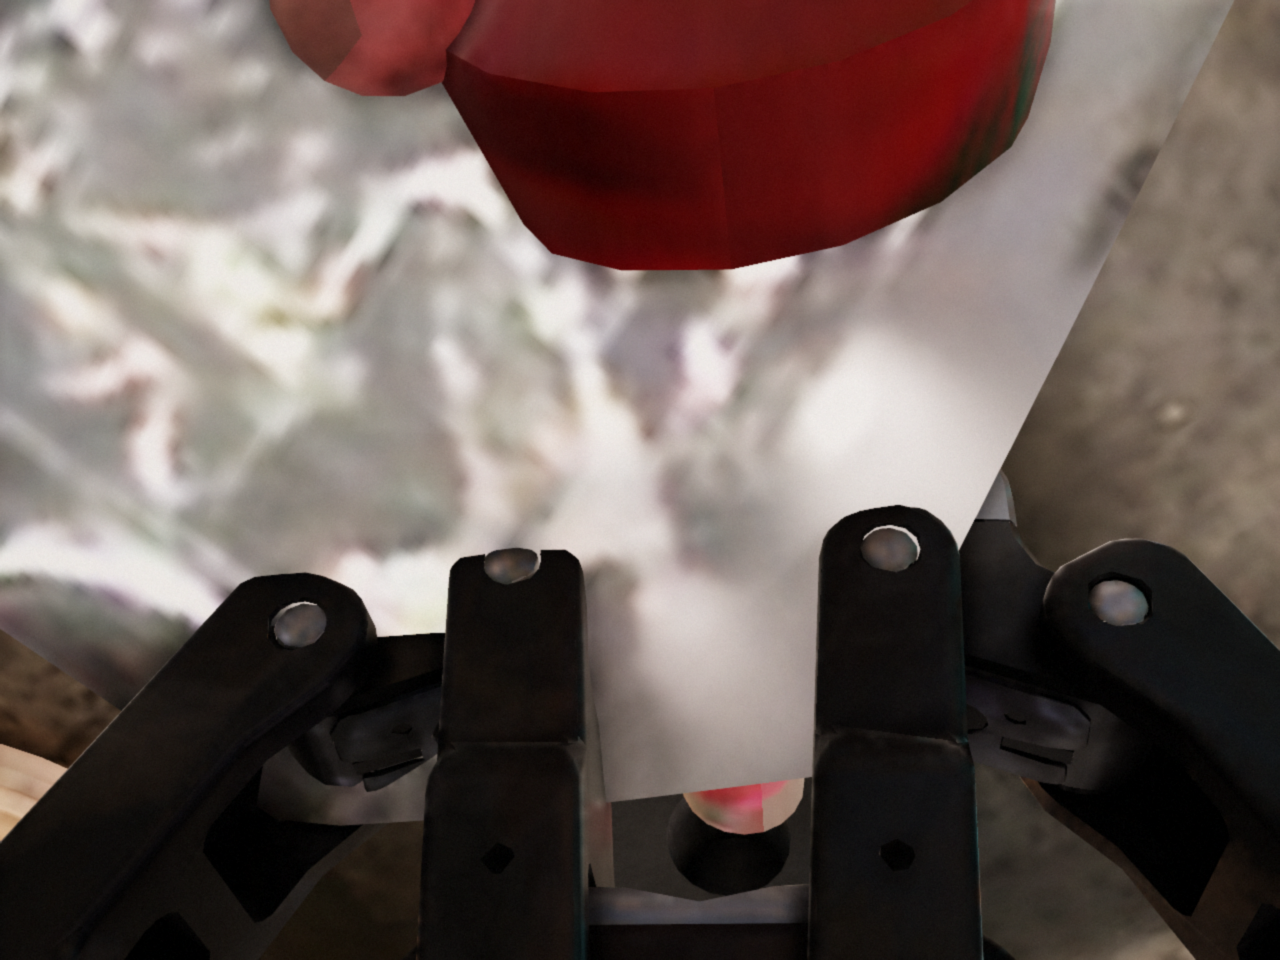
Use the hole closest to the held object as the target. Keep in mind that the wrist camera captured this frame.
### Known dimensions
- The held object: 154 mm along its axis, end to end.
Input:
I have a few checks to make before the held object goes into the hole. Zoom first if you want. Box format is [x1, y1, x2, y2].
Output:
[560, 580, 940, 960]
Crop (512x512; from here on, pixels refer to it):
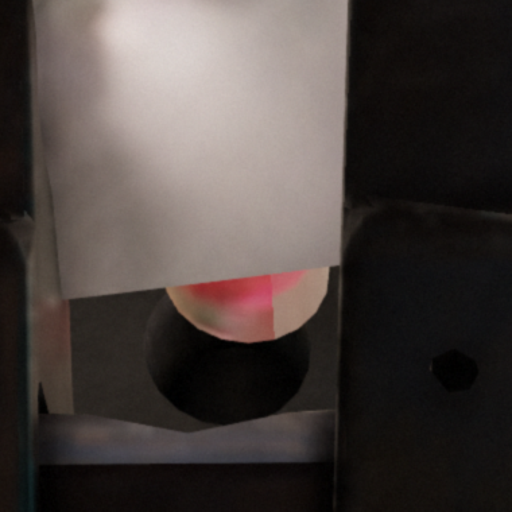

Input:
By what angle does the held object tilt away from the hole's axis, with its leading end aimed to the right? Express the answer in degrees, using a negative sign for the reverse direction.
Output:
-1

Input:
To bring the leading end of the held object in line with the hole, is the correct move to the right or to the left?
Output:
left

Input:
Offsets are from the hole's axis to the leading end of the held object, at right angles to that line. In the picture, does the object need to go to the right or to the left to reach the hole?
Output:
It needs to go to the left.

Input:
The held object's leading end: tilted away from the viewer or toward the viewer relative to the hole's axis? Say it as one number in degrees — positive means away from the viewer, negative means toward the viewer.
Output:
-7

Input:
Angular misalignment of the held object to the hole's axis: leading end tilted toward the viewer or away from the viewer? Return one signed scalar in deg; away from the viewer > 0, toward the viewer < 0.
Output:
-7

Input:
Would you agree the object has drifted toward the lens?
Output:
Yes

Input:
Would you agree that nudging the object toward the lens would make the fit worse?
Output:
Yes

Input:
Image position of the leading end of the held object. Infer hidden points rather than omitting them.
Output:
(245, 270)

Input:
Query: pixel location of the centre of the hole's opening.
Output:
(226, 345)

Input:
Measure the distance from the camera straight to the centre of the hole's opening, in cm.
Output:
27.7 cm

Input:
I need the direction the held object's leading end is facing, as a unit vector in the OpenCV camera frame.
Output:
[0.10, 0.67, 0.74]

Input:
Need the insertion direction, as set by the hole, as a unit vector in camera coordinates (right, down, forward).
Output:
[0.11, 0.57, 0.81]

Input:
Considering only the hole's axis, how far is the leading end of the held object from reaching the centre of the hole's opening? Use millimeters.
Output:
40.8 mm

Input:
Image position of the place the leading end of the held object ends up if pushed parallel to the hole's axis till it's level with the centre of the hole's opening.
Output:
(262, 395)
